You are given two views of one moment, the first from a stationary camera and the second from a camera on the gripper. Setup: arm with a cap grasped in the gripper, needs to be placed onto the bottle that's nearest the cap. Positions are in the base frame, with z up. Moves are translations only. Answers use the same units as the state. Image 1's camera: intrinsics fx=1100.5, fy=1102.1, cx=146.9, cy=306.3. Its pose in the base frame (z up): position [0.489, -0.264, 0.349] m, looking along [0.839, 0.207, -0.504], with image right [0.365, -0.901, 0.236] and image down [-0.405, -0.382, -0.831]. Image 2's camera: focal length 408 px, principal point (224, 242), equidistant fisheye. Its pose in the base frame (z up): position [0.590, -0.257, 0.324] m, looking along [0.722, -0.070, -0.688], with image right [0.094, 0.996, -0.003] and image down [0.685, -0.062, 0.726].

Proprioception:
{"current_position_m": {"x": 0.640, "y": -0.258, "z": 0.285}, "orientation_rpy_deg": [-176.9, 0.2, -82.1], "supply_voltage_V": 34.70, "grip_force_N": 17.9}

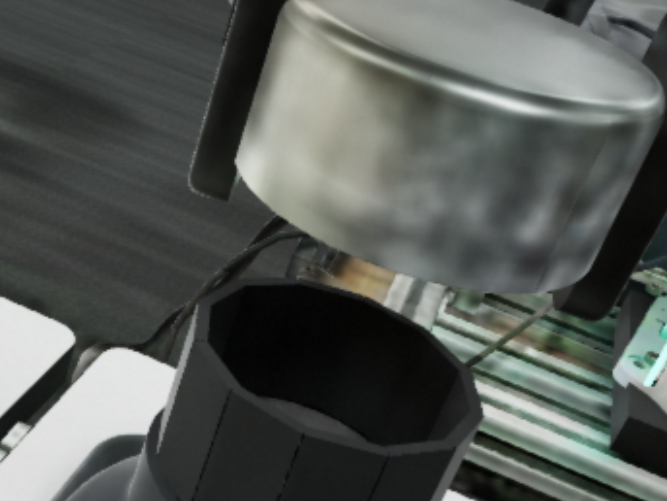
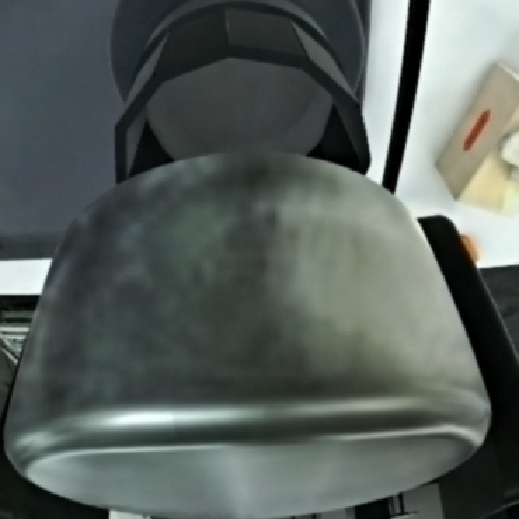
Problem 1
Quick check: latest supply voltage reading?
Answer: 34.70 V
